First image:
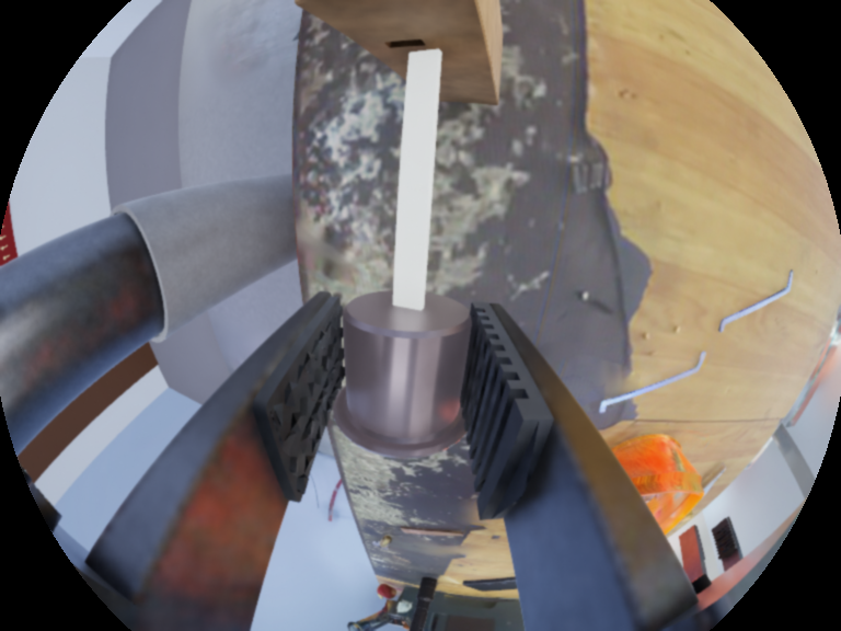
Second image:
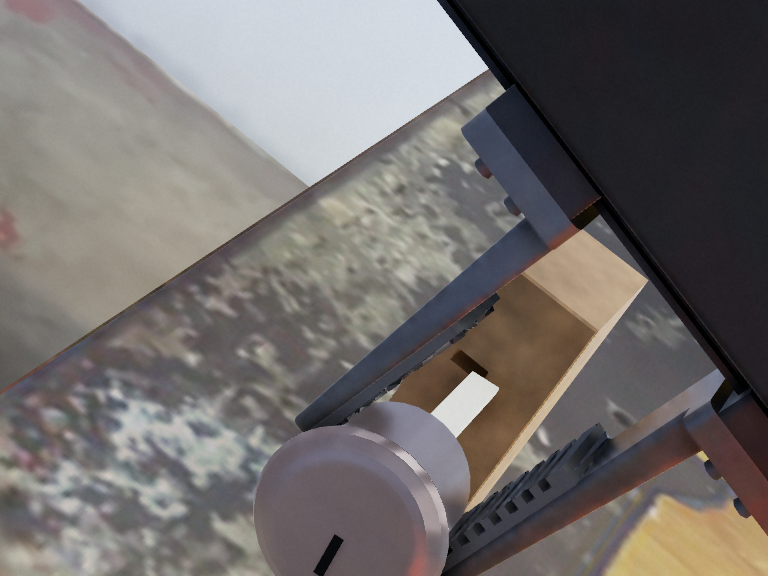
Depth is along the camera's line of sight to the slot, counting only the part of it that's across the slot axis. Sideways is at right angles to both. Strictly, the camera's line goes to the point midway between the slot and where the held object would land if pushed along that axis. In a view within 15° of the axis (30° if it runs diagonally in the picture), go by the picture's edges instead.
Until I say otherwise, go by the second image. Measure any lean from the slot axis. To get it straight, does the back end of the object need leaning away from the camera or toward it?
Away from the camera
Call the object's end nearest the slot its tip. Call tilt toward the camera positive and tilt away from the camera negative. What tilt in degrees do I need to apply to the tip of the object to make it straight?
+8°
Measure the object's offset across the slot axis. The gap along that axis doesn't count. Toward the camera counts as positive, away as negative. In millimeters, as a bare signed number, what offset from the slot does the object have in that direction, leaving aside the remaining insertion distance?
1.7
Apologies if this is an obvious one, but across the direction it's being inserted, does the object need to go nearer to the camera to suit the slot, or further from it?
further
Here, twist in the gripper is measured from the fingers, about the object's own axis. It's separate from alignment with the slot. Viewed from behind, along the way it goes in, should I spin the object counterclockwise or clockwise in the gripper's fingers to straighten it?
clockwise
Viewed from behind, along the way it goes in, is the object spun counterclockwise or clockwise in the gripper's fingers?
counterclockwise
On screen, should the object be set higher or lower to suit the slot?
higher
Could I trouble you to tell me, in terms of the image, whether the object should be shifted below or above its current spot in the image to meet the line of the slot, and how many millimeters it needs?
Above, 5.1 mm
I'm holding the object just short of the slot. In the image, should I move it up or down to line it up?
up
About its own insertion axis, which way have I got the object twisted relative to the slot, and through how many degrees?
Counterclockwise, through 6 degrees.
